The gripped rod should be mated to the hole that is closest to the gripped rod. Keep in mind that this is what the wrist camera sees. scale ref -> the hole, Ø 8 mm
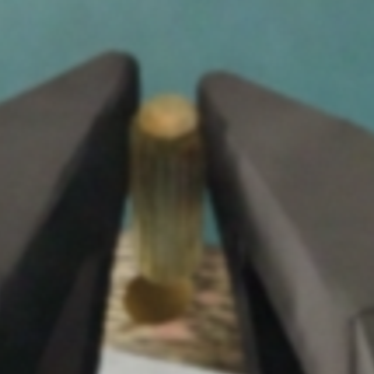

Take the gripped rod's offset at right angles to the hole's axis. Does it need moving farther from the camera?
No.

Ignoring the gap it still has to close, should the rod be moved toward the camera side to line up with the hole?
Yes

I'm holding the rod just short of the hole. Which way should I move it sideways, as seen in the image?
Left.

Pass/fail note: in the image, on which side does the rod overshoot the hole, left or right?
Right

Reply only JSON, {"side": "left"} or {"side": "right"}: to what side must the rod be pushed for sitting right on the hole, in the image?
{"side": "left"}

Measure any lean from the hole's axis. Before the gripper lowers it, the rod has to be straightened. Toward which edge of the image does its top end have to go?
Left

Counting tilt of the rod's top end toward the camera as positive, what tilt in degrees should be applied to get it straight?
-5.6°
